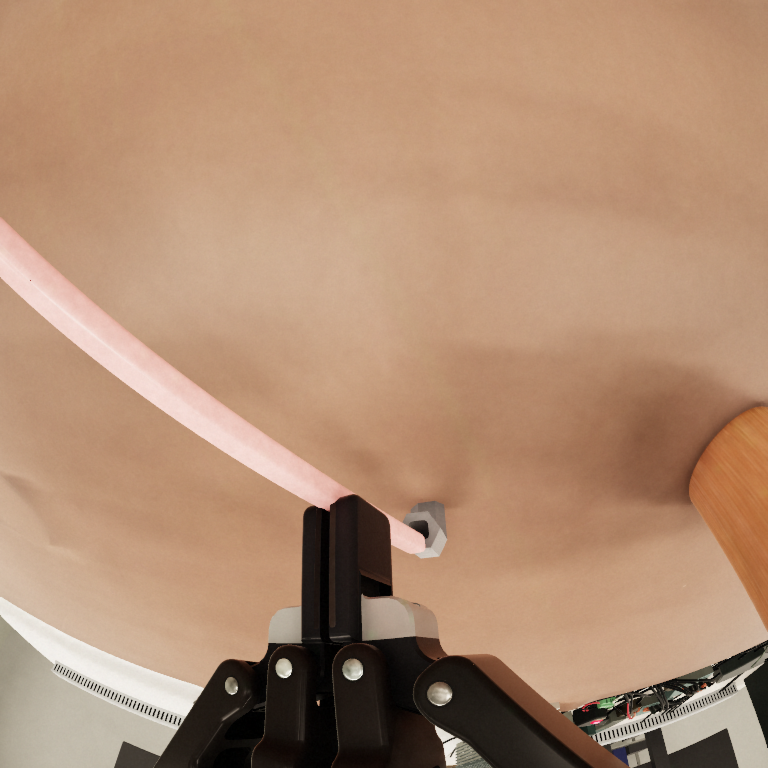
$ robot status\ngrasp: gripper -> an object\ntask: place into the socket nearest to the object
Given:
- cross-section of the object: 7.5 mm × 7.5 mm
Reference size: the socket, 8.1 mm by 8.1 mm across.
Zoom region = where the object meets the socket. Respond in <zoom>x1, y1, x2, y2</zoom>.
<zoom>370, 480, 470, 580</zoom>
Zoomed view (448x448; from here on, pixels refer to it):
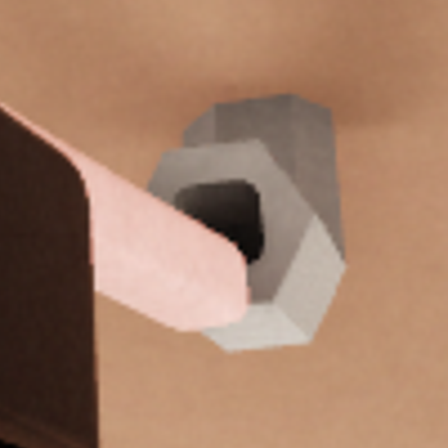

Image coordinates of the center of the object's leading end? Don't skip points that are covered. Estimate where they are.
(215, 292)

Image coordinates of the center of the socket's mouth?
(217, 225)

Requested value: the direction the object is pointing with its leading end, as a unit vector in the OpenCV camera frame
[0.45, 0.54, 0.71]

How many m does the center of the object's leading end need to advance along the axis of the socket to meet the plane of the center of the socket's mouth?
Unclear when looking along the axis: about 0.000 to 0.004 m. A side view would settle it.

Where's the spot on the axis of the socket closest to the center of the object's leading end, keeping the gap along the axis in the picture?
(215, 223)

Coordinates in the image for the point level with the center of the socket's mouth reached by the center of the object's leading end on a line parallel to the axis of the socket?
(218, 294)

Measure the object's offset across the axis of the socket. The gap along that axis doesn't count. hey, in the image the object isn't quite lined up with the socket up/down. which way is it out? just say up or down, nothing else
down

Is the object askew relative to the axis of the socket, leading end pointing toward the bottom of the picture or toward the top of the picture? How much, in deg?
5° down

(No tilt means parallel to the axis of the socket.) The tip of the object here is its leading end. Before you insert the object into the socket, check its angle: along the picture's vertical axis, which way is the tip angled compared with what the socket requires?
Down

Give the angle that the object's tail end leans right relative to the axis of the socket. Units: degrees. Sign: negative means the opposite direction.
-13

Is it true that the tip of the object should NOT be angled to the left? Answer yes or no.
no

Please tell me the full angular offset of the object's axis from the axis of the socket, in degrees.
14
